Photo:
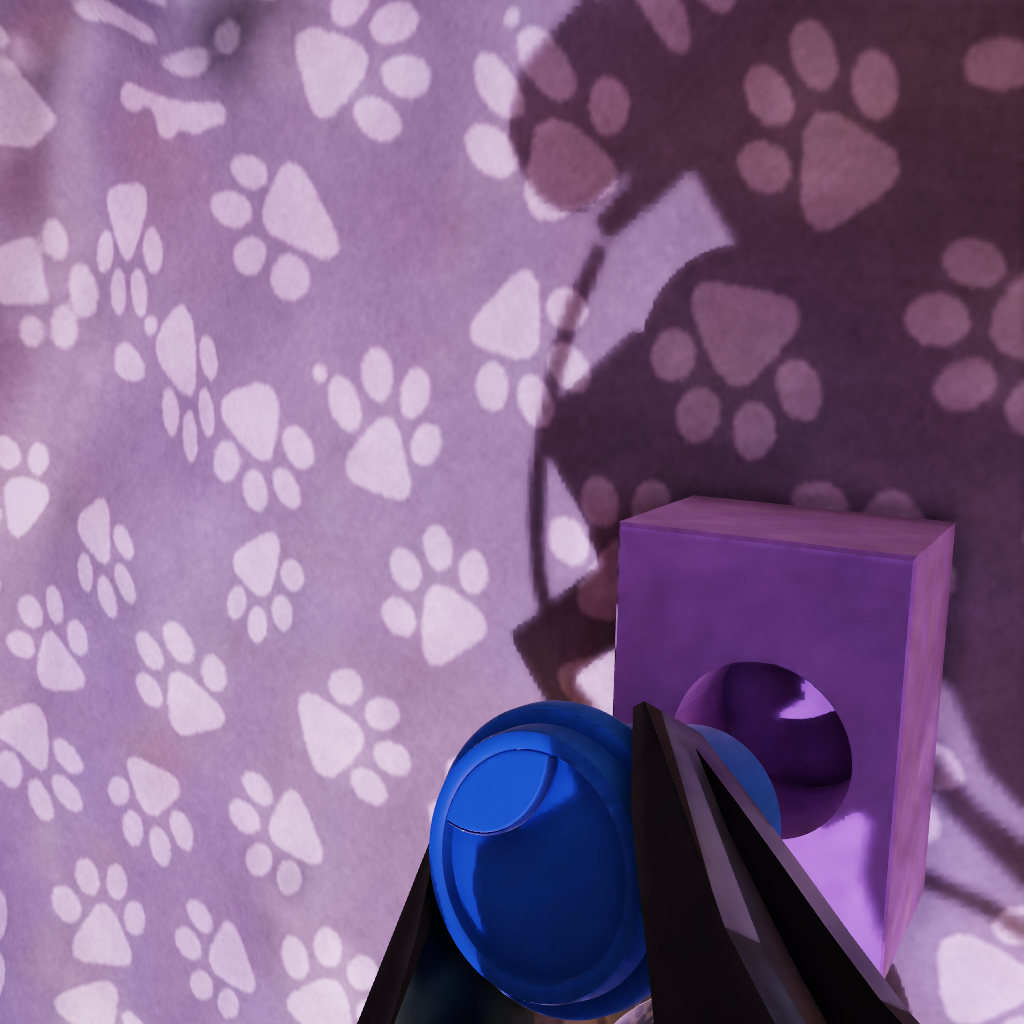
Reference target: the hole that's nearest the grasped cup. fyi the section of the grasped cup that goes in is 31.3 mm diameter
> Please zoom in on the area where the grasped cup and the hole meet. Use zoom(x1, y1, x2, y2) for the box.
zoom(400, 474, 950, 1024)
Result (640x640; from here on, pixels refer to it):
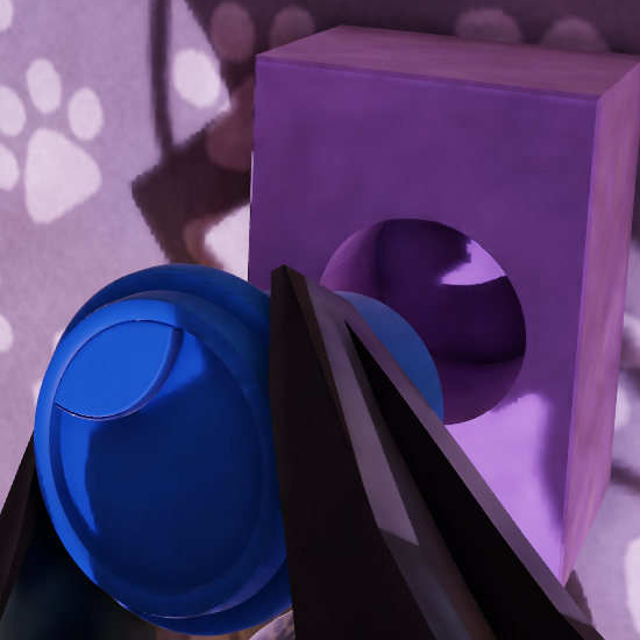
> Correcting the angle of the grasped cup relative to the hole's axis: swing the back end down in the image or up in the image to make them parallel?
down
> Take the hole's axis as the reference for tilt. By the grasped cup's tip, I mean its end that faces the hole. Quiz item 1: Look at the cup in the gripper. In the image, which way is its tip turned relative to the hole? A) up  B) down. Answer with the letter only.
B
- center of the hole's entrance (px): [417, 321]
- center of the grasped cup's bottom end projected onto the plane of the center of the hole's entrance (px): [427, 316]
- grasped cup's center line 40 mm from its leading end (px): [174, 447]
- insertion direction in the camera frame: [0.50, -0.14, 0.85]
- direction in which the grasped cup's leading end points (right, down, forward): [0.61, 0.07, 0.79]
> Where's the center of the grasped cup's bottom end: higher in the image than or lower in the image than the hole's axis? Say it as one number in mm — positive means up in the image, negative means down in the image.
1.2
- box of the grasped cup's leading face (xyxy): [262, 291, 448, 502]
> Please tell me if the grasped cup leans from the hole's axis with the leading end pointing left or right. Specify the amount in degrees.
right, 8 degrees
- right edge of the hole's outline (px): [526, 342]
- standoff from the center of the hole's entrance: 32.5 mm
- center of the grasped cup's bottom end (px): [351, 395]
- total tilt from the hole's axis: 14 degrees
